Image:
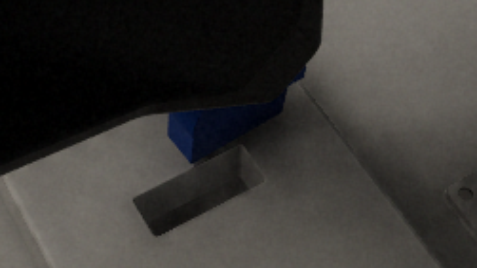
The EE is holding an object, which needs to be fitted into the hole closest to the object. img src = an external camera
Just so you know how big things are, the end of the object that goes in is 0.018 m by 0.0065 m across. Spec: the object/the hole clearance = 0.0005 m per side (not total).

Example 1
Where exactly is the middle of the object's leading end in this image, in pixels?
(225, 123)
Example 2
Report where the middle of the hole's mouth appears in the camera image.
(199, 189)
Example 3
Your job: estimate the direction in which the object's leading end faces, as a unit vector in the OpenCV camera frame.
[-0.07, 0.51, 0.86]
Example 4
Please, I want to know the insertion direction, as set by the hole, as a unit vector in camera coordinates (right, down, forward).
[0.00, 0.47, 0.88]
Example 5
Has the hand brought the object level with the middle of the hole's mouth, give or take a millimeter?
yes
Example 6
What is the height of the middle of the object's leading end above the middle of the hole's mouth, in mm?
0.8 mm
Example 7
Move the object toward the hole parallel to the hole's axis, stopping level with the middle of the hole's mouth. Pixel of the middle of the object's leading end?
(225, 126)
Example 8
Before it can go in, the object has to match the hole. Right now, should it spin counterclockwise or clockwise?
clockwise
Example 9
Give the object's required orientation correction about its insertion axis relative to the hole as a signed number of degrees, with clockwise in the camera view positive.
6°
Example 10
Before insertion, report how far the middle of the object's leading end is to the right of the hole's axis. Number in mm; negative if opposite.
+4.0
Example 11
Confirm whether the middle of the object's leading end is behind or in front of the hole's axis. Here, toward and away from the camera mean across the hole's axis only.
behind
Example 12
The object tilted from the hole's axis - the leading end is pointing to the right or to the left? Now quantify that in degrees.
left, 4°
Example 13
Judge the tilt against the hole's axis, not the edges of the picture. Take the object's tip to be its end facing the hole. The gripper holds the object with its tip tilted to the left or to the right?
The tip is tilted to the left.
